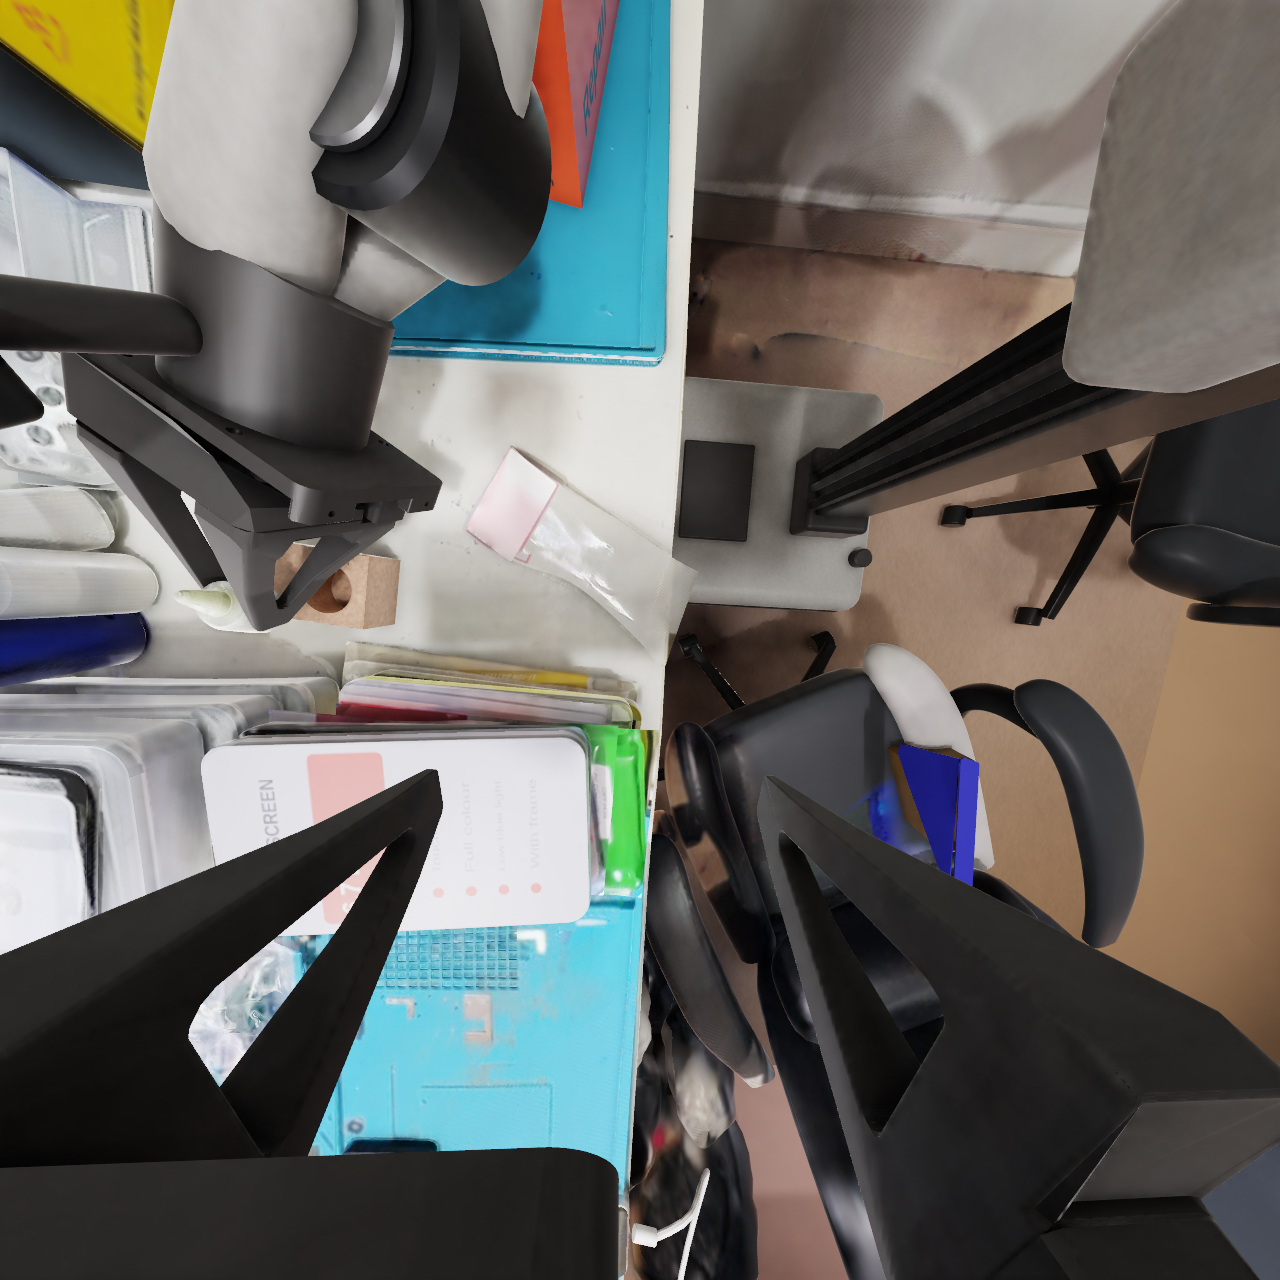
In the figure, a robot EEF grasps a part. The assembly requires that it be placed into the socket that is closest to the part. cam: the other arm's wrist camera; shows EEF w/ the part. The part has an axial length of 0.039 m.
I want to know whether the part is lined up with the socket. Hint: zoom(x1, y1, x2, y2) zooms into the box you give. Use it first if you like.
zoom(50, 440, 340, 730)
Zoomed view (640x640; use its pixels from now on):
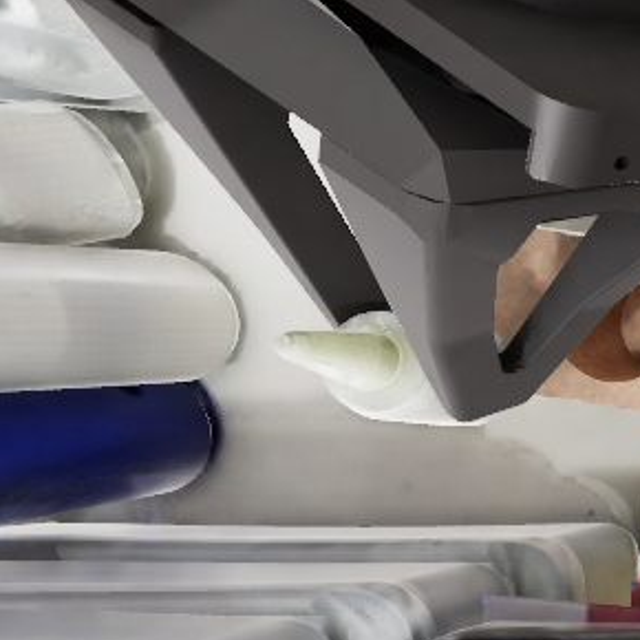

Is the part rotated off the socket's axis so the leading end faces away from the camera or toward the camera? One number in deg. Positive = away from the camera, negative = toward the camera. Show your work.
If it were straight, the part would be seen about 41° from end-on
It's seen about 40° from end-on
Its tail end leans 41 - 40 = 1° toward the camera, so its leading end points away from the camera
Answer: 1

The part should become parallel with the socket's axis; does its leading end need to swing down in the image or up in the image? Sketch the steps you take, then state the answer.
Leading end at [470, 376]
30 mm back along its center line: [333, 355]
If it were straight, that would be at [331, 384]
The difference has a component of 29.5 px up in the image
At about 5.28 px/mm, that's 29.5 / 5.28 = 5.6 mm
Its tail end leans asin(5.6 / 30) = 11° that way, so its leading end points down in the image
Answer: Up

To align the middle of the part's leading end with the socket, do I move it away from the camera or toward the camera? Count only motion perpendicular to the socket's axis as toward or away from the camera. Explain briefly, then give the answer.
Leading end at [470, 376], socket at [610, 327]
Gap along the axis ≈ 24.9 mm
Pushed straight in, it lands at [557, 370]
Its miss has a component of 58.2 px away from the camera
Scale that way ≈ 4.07 px/mm
Offset = 58.2 / 4.07 = 14.3 mm
Answer: Toward
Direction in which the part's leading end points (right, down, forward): [-0.07, 0.06, 1.00]
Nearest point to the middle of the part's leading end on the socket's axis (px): [529, 327]
